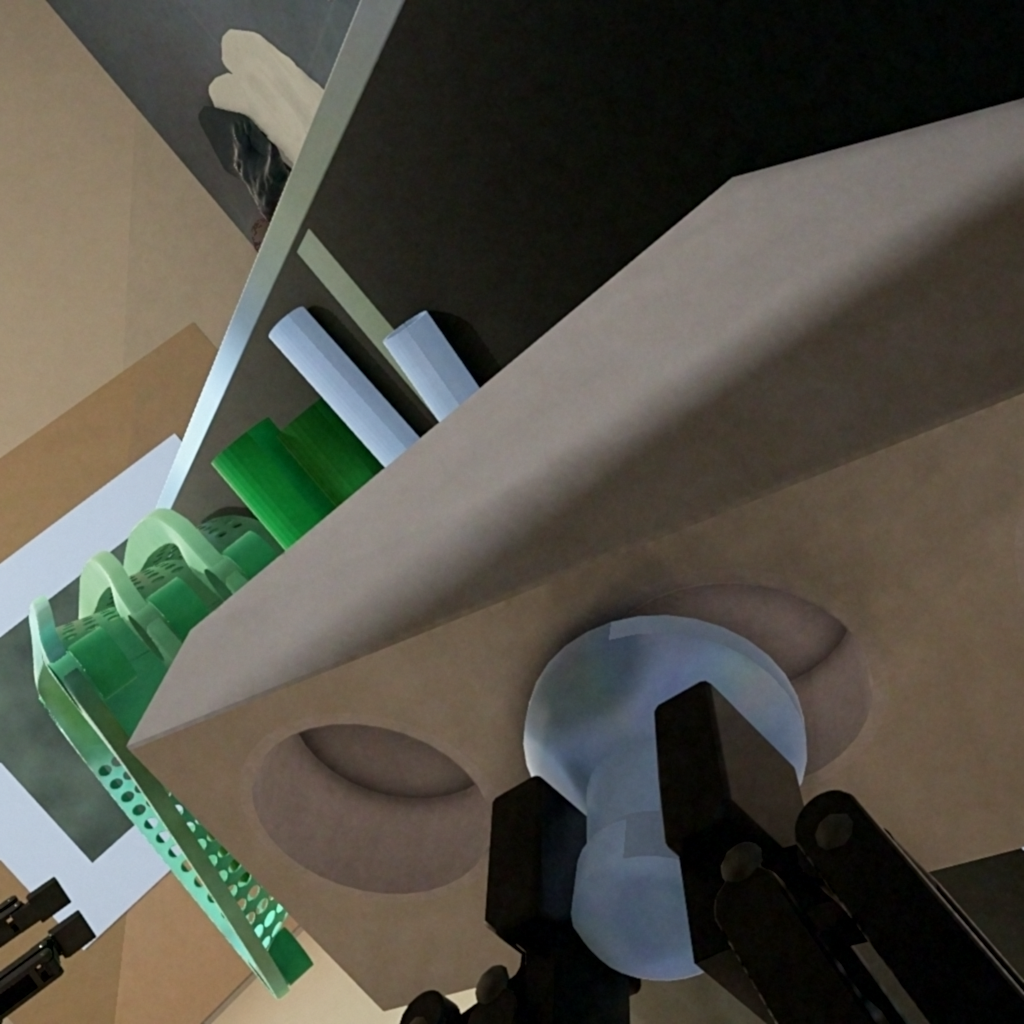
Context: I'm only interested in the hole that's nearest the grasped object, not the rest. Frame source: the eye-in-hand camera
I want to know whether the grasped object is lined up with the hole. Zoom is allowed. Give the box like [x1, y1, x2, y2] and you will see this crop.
[370, 414, 980, 1024]
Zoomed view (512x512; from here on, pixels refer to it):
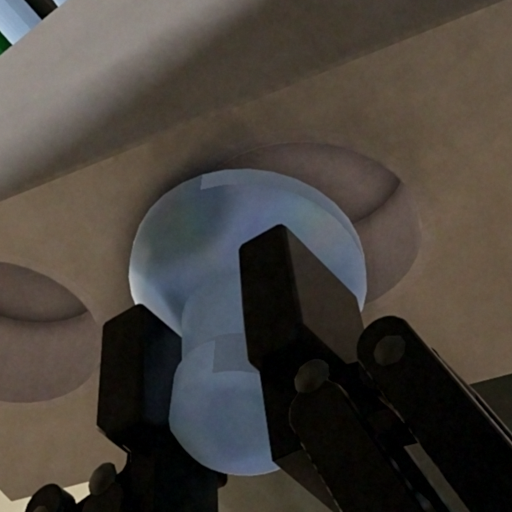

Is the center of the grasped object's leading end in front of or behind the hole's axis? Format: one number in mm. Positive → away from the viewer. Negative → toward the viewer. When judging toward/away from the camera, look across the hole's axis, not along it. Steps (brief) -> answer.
Leading end at (246, 267), hole at (301, 234)
Gap along the axis ≈ 4.7 mm
Pushed straight in, it lands at (247, 245)
Its miss has a component of 13.4 px away from the viewer
Scale that way ≈ 4.82 px/mm
Offset = 13.4 / 4.82 = 2.8 mm
Answer: 2.8

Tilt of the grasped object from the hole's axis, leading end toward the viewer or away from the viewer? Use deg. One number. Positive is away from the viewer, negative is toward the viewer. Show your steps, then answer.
Leading end at (246, 267)
30 mm back along its center line: (239, 412)
If it were straight, that would be at (239, 431)
The difference has a component of 17.6 px toward the viewer
At about 5.1 px/mm, that's 17.6 / 5.1 = 3.5 mm
Its tail end leans asin(3.5 / 30) = 7° that way, so its leading end points away from the viewer
Answer: 7

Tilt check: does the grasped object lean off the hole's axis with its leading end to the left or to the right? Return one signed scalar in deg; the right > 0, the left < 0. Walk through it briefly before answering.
Leading end at (246, 267)
30 mm back along its center line: (239, 412)
If it were straight, that would be at (239, 431)
The difference has a component of 0.1 px to the right
At about 7.92 px/mm, that's 0.1 / 7.92 = 0.0 mm
Its tail end leans asin(0.0 / 30) = 0° that way
Answer: 0

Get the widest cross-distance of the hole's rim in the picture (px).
236

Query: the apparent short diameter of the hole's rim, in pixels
175

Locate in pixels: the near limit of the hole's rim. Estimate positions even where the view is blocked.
(303, 140)

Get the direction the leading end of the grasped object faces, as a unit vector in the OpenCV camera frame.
[0.14, -0.45, 0.88]

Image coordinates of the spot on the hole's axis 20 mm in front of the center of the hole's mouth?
(303, 332)
